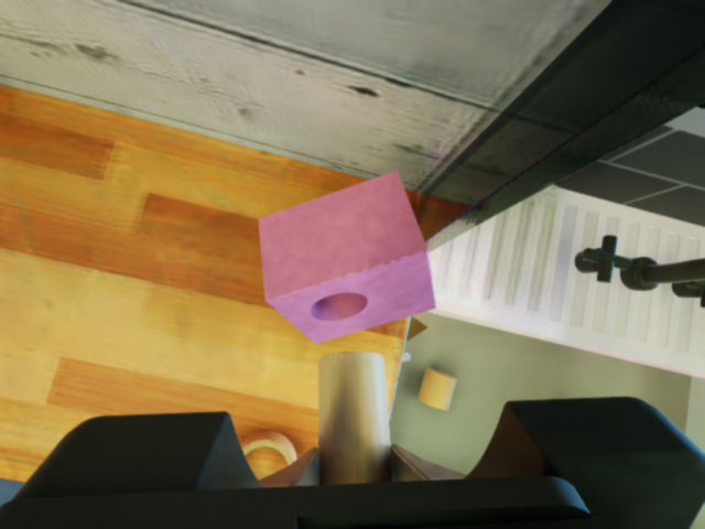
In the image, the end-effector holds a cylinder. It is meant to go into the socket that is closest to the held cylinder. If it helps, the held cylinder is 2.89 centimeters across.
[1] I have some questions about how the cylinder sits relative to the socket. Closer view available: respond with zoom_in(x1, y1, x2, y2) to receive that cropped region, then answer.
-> zoom_in(190, 140, 530, 480)
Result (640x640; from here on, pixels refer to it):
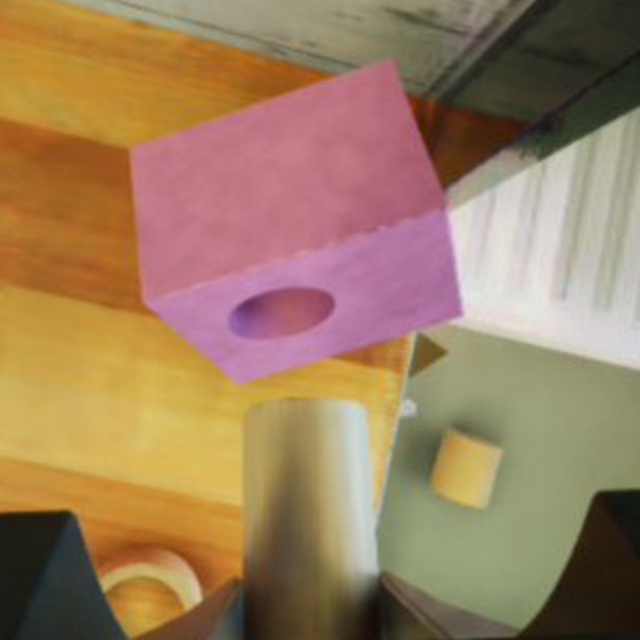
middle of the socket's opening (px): (281, 314)
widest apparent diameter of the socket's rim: 110 px
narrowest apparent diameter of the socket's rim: 48 px
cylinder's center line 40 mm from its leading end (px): (311, 602)
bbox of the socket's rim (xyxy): [226, 286, 335, 339]
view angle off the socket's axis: 64°
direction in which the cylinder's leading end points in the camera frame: [-0.04, -0.90, 0.44]
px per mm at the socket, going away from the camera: 1.6
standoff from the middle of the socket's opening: 31 mm
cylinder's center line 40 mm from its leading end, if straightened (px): (343, 597)
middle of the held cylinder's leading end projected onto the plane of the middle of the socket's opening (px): (280, 294)
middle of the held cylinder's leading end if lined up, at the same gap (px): (304, 425)
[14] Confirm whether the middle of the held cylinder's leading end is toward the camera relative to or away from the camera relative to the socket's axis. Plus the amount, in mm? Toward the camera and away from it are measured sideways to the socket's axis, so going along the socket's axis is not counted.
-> toward, 12 mm
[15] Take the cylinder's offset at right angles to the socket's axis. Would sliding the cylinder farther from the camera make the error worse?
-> No
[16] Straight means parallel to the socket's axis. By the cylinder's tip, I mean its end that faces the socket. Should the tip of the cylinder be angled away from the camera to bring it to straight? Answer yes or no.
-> yes
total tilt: 12°
